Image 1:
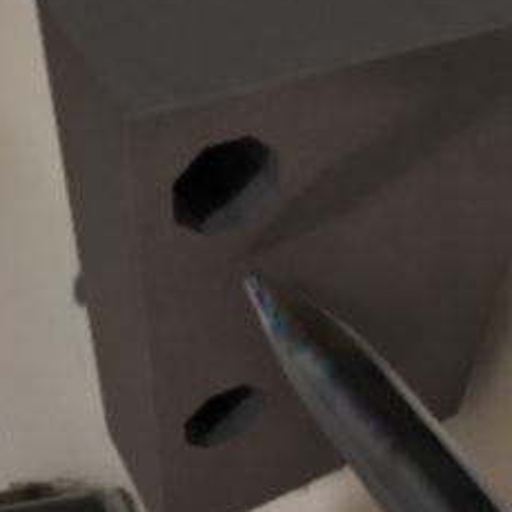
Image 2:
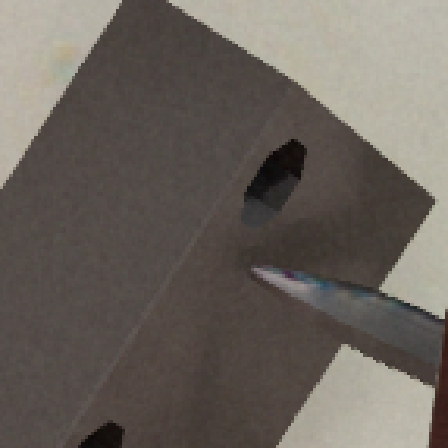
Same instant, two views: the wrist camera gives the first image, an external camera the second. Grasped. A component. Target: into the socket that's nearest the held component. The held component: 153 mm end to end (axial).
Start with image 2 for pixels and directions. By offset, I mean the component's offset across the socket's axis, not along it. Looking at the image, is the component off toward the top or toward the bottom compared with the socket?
It's off toward the bottom of the image.
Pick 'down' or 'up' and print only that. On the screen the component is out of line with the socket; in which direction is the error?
down
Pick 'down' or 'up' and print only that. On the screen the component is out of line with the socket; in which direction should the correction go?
up
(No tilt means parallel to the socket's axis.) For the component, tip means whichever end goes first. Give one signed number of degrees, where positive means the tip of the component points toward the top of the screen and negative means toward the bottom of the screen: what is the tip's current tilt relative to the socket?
-8
